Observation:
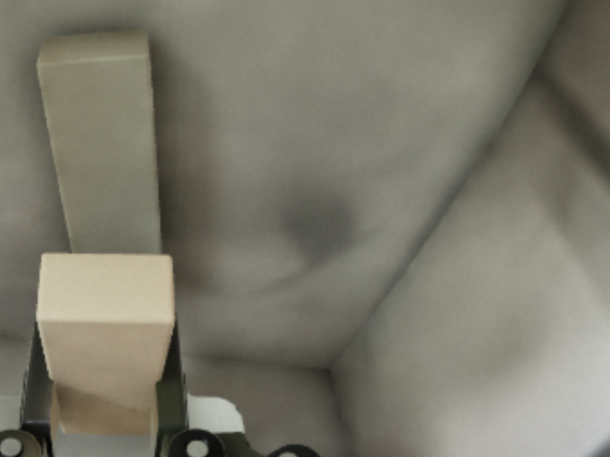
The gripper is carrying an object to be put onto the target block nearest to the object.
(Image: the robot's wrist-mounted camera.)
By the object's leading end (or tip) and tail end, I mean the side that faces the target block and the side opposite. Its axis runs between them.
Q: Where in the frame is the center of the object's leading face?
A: [106, 336]
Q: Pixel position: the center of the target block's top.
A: [108, 192]
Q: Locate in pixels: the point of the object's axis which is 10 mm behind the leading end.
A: [105, 374]
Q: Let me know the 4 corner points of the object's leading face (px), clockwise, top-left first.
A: [41, 250], [172, 252], [146, 389], [64, 388]
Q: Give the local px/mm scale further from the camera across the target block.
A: 3.1
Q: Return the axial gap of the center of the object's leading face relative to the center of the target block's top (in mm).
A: 28.2
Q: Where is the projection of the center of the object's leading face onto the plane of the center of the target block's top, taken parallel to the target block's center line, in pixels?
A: [107, 254]
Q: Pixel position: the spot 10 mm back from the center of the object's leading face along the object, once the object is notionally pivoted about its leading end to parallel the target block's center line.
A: [105, 370]
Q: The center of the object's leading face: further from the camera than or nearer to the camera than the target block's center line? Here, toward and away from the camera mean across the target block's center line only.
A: further
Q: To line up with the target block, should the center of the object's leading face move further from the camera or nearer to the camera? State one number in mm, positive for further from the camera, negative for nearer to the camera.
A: -22.1
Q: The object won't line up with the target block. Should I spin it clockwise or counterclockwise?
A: Spin it 6° counterclockwise.
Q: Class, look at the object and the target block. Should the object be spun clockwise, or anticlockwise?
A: anticlockwise
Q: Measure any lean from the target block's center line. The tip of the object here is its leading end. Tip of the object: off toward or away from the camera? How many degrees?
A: Toward, 12°
